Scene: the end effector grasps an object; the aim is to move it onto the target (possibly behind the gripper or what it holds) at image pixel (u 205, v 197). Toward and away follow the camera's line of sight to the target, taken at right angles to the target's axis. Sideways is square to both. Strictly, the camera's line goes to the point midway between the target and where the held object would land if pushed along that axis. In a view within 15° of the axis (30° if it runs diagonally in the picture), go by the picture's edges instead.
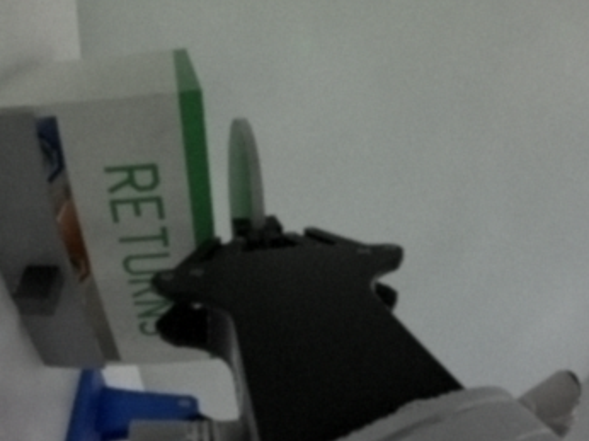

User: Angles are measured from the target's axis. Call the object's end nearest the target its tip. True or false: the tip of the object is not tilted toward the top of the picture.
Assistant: False
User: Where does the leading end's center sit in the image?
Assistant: x=237, y=204
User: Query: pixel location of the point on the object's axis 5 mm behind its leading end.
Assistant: x=246, y=204
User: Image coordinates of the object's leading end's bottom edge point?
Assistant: x=242, y=289
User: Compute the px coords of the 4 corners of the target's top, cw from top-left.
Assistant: x=186, y=47, x=202, y=88, x=226, y=358, x=206, y=247
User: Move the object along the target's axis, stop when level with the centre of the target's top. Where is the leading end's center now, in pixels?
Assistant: x=207, y=209
